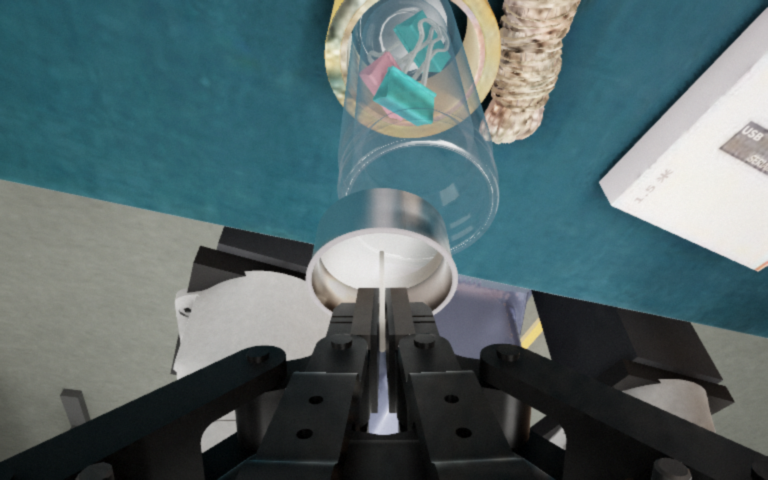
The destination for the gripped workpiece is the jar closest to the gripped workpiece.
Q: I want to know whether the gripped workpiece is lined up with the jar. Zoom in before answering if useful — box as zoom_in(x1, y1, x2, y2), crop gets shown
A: zoom_in(240, 90, 570, 420)
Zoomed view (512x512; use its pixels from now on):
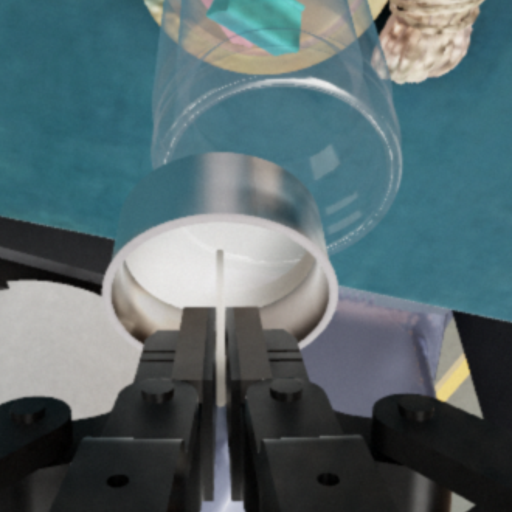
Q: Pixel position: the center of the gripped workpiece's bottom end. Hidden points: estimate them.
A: [219, 231]
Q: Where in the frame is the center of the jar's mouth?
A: [277, 182]
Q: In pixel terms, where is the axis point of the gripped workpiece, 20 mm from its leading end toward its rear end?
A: [220, 295]
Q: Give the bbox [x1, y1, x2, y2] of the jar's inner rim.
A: [168, 87, 387, 259]
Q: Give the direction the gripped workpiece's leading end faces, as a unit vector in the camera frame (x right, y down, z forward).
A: [-0.01, -0.70, 0.72]
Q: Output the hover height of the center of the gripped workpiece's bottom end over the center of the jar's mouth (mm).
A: 14.7
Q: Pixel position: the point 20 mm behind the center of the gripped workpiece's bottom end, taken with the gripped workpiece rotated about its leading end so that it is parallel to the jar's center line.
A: [219, 294]
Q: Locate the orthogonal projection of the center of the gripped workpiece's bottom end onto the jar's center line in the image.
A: [281, 222]
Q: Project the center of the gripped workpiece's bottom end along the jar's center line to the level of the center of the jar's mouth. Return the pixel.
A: [219, 191]
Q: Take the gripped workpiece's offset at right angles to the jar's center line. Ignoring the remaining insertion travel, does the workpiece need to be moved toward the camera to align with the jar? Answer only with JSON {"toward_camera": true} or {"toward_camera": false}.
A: {"toward_camera": true}
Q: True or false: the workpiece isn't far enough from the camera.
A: False
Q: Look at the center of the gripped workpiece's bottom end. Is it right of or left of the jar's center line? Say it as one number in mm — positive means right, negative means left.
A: -14.4
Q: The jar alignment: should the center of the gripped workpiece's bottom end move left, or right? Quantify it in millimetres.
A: 14.4 mm right
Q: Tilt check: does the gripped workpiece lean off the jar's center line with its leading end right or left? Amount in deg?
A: 0°
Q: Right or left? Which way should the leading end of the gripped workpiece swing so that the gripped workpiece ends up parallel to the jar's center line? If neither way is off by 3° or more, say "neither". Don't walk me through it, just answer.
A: neither
